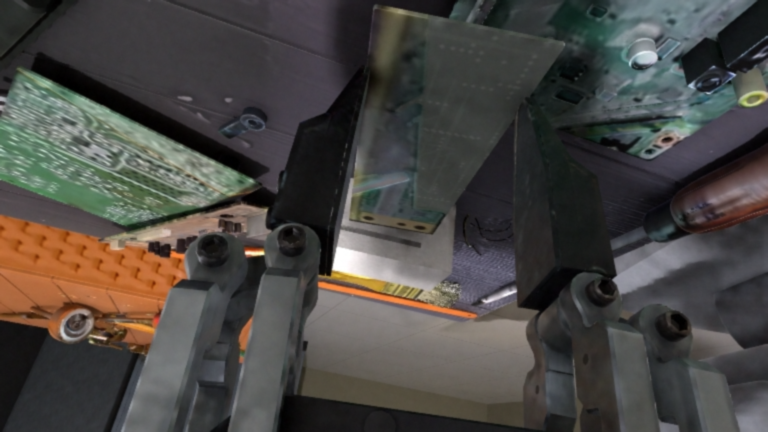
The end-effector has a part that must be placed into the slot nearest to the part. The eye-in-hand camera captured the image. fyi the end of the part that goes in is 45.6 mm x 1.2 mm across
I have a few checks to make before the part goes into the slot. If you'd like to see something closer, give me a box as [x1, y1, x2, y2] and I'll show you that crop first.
[260, 0, 650, 390]
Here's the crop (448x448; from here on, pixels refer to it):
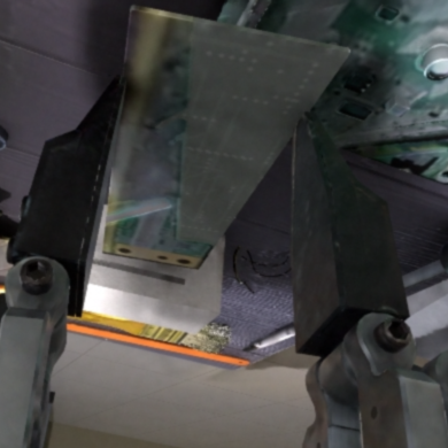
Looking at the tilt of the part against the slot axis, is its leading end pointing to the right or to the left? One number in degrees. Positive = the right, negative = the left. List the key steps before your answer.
Leading end at (150,260)
50 mm back along its center line: (166,219)
If it were straight, that would be at (185,208)
The difference has a component of 18.9 px to the left
At about 2.53 px/mm, that's 18.9 / 2.53 = 7.5 mm
Its rear end leans asin(7.5 / 50) = 9° that way, so its leading end points to the right
=> 9
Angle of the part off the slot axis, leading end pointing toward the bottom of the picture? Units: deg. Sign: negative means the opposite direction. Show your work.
Leading end at (150,260)
50 mm back along its center line: (166,219)
If it were straight, that would be at (185,208)
The difference has a component of 12.5 px toward the bottom of the picture
At about 2.3 px/mm, that's 12.5 / 2.3 = 5.4 mm
Its rear end leans asin(5.4 / 50) = 6° that way, so its leading end points toward the top of the picture
=> -6
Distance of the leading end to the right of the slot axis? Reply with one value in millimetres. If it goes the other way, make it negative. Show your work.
Leading end at (150,260), slot at (138,271)
Gap along the axis ≈ 14.4 mm
Pushed straight in, it lands at (142,272)
Its miss has a component of 3.9 px to the right
Scale that way ≈ 1.99 px/mm
Offset = 3.9 / 1.99 = 2.0 mm
=> 2.0
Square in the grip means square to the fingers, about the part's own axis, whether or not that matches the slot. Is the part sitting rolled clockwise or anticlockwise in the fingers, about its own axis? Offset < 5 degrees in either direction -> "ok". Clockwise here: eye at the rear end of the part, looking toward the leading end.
ok
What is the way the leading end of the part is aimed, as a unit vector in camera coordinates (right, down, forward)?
[-0.11, 0.33, 0.94]
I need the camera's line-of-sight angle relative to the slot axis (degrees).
27 degrees
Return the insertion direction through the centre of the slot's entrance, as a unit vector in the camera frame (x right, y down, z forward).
[-0.26, 0.42, 0.87]
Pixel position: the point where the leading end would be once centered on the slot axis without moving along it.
(146,259)
